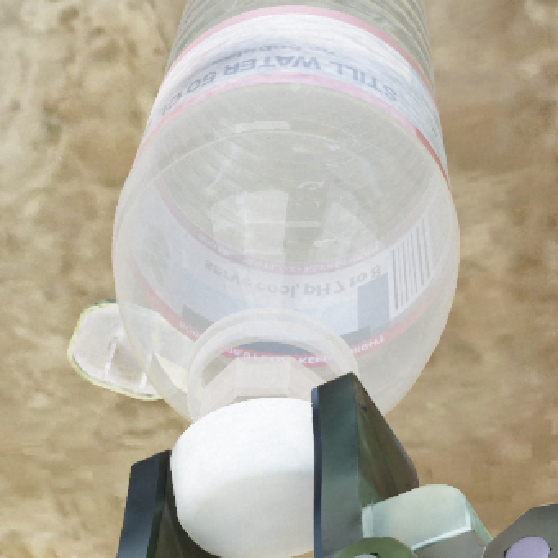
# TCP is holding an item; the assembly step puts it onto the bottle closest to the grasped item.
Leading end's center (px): (261, 453)
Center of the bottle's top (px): (265, 440)
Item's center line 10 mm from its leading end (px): (270, 511)
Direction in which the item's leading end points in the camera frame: [-0.11, -0.68, 0.72]
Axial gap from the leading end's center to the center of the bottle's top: 5.4 mm
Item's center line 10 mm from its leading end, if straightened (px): (256, 500)
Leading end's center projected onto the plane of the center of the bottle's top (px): (263, 429)

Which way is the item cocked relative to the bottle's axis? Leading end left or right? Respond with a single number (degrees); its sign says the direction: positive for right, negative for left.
-13

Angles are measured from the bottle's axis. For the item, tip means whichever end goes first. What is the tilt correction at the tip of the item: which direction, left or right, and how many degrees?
Right, 13°

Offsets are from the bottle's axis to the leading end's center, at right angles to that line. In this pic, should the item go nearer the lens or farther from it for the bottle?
Farther

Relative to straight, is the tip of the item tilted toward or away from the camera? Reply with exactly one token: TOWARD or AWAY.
TOWARD

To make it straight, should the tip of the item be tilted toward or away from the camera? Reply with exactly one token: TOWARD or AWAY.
AWAY
